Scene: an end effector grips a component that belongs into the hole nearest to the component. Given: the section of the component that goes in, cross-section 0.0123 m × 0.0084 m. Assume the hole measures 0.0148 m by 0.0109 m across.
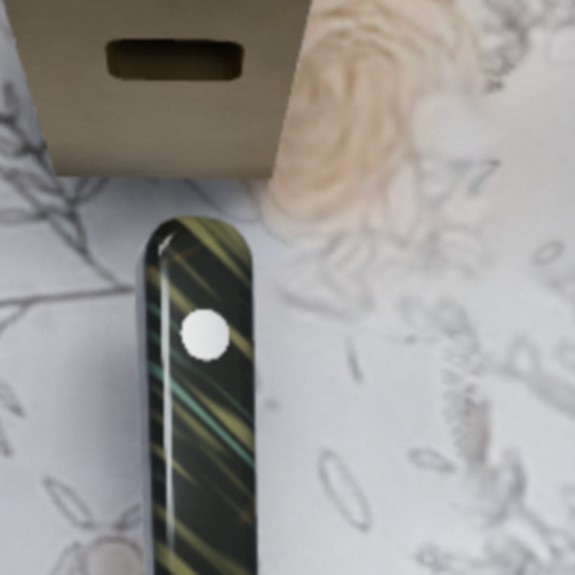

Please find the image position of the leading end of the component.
(192, 223)

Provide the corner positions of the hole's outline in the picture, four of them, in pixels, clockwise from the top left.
(103, 38), (245, 40), (240, 81), (109, 79)

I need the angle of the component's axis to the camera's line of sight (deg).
74°

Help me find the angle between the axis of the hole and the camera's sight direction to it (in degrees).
68°

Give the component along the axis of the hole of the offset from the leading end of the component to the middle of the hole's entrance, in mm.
17 mm

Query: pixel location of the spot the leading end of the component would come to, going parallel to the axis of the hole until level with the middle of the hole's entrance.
(190, 67)

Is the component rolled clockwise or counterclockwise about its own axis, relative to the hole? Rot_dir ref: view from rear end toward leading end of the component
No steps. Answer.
Clockwise

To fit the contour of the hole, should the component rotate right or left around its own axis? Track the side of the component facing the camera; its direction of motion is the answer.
Left

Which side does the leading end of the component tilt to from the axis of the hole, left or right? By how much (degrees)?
Left, 1°

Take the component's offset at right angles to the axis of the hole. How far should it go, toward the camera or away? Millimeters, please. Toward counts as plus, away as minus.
+2 mm

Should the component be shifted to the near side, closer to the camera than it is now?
Yes

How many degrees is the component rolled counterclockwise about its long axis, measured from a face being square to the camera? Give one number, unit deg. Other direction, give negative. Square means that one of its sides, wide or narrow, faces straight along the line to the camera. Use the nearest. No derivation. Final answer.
-15
